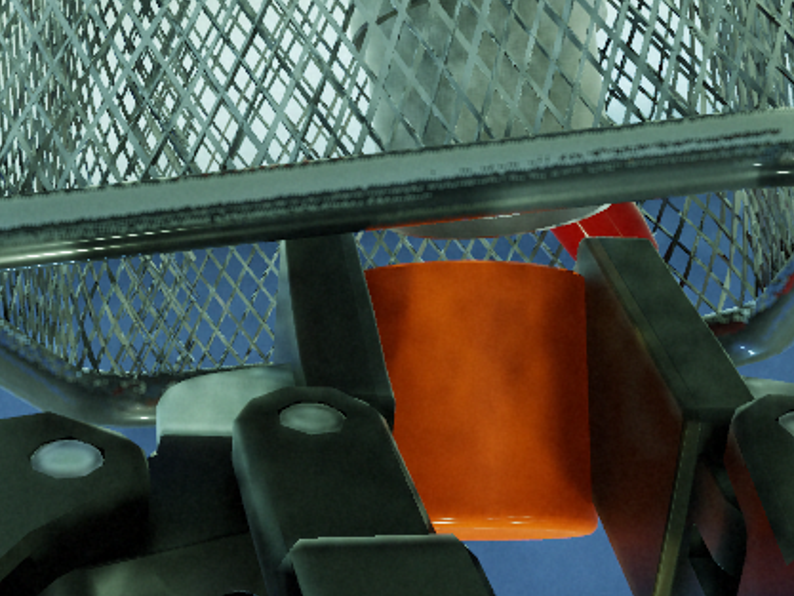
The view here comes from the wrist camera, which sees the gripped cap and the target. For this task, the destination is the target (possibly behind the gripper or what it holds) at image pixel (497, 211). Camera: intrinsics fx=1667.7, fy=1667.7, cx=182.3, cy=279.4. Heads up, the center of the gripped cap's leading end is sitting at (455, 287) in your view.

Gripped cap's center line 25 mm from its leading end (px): (461, 532)
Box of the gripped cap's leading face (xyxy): [323, 259, 589, 311]
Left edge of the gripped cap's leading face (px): (324, 290)
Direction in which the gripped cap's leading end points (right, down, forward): [0.01, -0.98, 0.20]
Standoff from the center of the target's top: 7.1 mm
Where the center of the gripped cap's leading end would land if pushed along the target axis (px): (448, 221)

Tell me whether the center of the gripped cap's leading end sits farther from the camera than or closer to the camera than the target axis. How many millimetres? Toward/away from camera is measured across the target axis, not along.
Farther, 1.9 mm

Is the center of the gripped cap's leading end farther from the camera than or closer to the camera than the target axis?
Farther

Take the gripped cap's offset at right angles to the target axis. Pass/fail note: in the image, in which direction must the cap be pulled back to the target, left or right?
Right

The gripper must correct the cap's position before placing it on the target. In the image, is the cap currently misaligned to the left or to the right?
To the left

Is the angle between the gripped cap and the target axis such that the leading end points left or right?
Right
